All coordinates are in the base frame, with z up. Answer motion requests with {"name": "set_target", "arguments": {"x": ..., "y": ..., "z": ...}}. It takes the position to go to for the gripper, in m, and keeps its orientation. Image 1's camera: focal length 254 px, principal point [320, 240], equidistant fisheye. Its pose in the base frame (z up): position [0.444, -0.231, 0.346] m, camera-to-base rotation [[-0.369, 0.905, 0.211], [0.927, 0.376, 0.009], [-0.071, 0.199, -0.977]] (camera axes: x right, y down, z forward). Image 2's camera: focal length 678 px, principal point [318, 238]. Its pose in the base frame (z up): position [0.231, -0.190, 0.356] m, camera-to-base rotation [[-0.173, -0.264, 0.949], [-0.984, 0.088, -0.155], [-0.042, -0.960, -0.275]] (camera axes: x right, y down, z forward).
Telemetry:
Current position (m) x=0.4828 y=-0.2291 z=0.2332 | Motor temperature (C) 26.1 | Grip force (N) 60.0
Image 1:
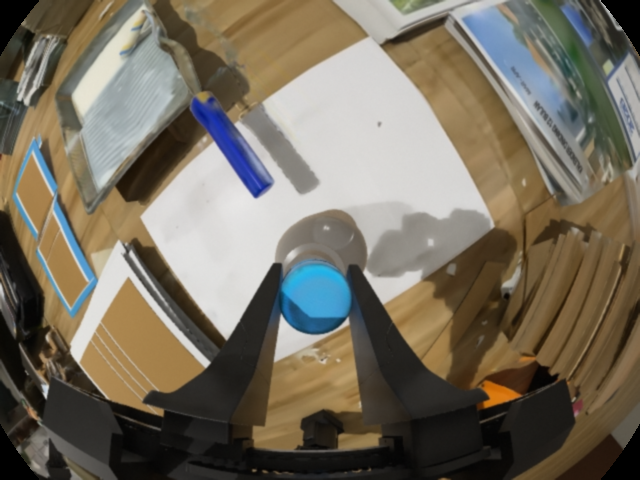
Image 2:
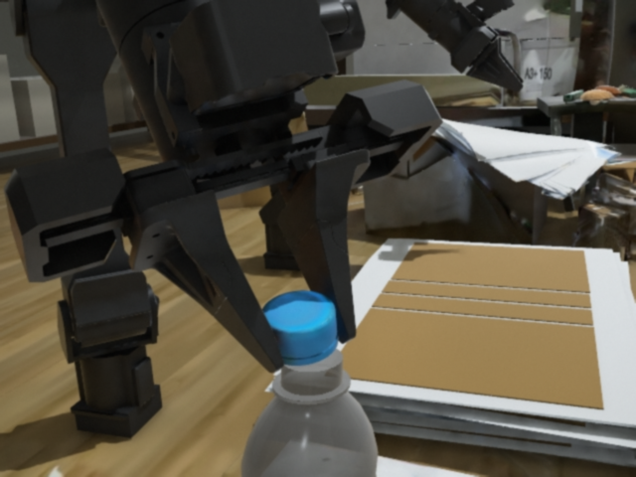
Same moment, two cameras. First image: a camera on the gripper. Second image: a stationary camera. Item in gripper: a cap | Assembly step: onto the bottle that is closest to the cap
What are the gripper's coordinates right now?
x=0.4828 y=-0.2291 z=0.2332

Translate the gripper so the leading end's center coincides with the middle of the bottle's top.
{"name": "set_target", "arguments": {"x": 0.4805, "y": -0.2334, "z": 0.2264}}
